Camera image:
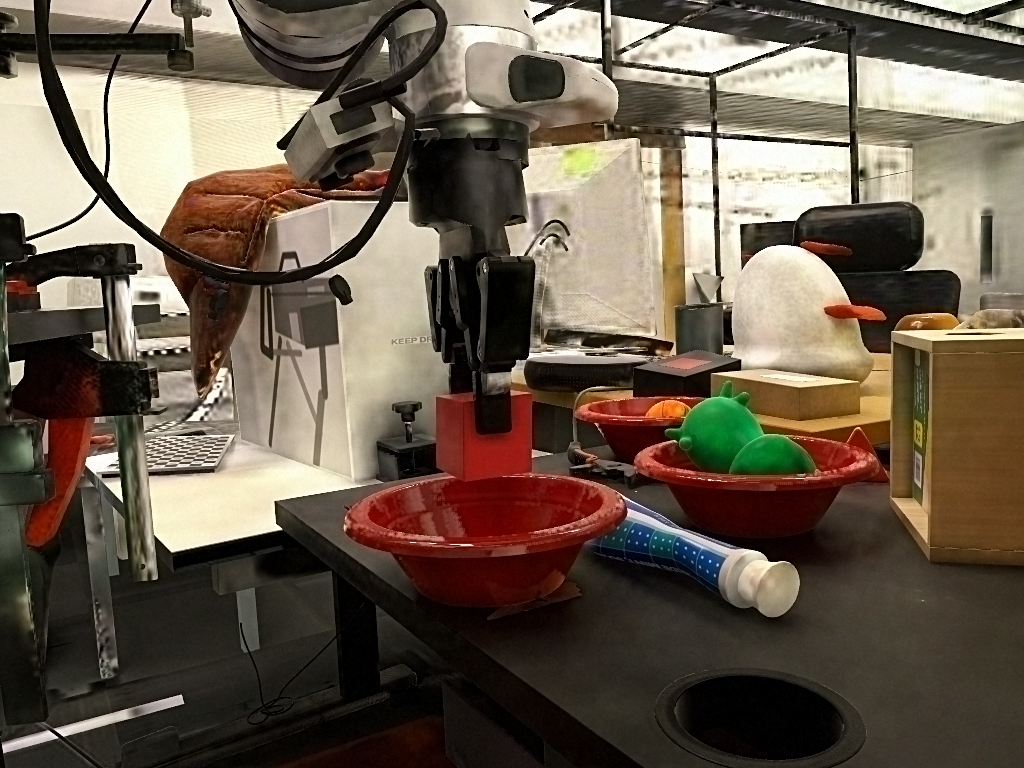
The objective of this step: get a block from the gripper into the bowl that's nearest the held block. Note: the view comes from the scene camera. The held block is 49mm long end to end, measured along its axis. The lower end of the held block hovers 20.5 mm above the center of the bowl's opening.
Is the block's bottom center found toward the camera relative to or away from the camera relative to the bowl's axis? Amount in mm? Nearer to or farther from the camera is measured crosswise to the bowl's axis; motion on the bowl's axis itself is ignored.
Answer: Unclear from this view: probably between 8 mm toward and 4 mm away. A closer look or another angle would help.
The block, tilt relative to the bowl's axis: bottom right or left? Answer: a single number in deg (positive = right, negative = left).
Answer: -1
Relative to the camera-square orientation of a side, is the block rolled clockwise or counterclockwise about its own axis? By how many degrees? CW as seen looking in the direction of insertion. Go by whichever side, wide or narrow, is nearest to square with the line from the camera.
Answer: 24 degrees counterclockwise
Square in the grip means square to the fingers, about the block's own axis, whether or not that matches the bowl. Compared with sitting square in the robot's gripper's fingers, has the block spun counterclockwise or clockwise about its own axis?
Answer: Counterclockwise
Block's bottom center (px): (483, 470)
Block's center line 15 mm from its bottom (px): (482, 446)
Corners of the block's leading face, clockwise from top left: (435, 467), (500, 459), (533, 472), (464, 482)
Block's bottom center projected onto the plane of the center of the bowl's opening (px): (484, 502)
